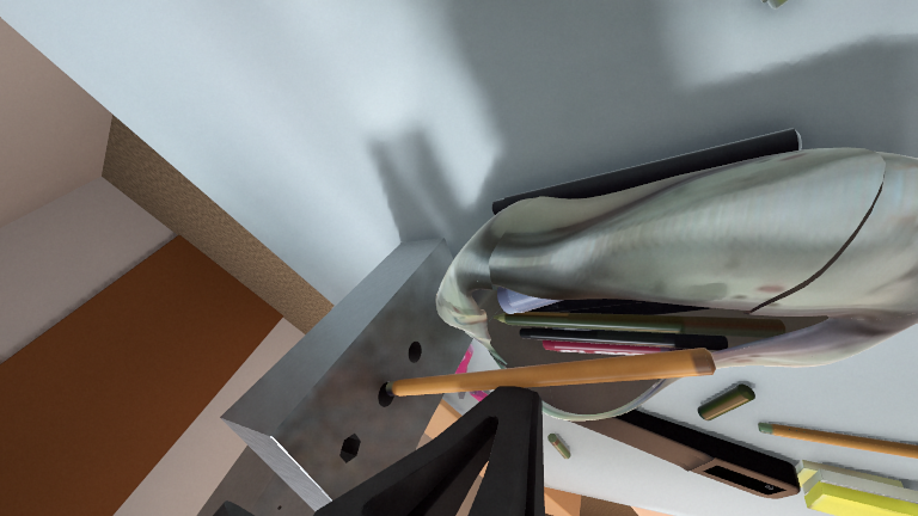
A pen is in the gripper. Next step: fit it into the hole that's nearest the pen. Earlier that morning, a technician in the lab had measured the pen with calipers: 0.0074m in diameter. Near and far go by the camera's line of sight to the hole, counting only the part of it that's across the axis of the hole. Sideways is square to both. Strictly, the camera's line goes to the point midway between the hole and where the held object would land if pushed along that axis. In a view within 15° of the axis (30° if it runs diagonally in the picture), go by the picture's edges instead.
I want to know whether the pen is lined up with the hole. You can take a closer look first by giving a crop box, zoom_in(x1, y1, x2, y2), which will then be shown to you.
zoom_in(340, 330, 460, 450)
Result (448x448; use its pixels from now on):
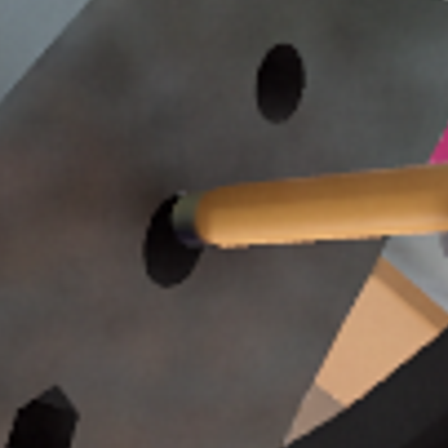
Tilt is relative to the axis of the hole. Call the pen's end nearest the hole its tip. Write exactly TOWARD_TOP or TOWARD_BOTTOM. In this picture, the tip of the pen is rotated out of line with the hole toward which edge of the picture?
TOWARD_BOTTOM
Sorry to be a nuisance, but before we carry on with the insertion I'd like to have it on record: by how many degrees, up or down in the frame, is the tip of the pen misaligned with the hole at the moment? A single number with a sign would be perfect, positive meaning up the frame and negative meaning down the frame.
-10°
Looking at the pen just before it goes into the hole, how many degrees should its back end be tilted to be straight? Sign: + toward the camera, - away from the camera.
-9°
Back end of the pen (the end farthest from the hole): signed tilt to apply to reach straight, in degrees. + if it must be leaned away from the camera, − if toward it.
9°
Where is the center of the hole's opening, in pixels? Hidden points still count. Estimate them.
(175, 239)
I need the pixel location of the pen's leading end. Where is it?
(184, 219)
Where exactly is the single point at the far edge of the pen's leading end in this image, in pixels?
(203, 222)
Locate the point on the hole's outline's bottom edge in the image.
(163, 288)
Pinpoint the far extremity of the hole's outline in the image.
(204, 245)
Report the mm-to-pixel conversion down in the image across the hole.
8.1
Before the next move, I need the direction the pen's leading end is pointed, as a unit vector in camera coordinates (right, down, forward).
[-0.78, 0.27, 0.56]
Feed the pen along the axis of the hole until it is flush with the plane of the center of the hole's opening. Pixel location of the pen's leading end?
(179, 218)
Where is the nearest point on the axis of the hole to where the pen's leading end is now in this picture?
(180, 240)
